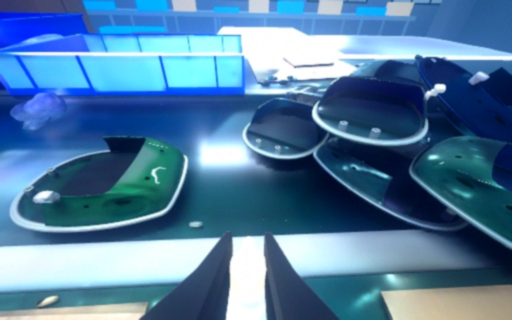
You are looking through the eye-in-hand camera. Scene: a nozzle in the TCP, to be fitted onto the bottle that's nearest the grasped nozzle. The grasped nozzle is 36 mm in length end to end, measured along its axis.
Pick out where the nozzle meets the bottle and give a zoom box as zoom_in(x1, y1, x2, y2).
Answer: zoom_in(200, 200, 320, 320)
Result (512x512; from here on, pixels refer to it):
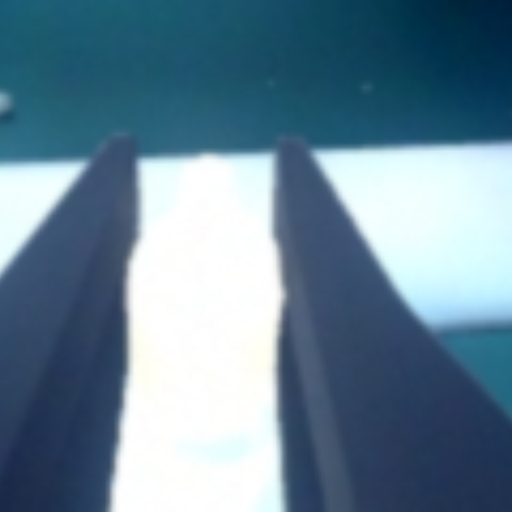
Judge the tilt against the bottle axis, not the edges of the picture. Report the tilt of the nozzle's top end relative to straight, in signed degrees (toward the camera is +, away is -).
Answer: -3.3°
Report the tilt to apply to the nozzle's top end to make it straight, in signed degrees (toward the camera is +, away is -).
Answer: +3.3°
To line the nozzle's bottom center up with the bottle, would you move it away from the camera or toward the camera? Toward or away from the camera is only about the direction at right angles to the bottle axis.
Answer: Toward
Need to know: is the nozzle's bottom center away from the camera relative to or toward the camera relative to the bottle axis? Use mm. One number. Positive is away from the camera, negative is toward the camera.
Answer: +2.1
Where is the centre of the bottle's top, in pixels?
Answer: (221, 416)
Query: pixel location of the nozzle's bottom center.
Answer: (204, 357)
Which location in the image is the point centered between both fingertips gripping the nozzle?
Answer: (206, 176)
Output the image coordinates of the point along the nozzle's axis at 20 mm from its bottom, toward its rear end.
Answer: (201, 262)
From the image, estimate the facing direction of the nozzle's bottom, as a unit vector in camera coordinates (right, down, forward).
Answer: [-0.01, 0.83, 0.57]
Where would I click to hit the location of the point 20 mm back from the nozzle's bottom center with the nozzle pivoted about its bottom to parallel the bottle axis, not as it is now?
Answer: (203, 273)
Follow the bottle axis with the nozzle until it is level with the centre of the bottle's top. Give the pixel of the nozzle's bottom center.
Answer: (205, 397)
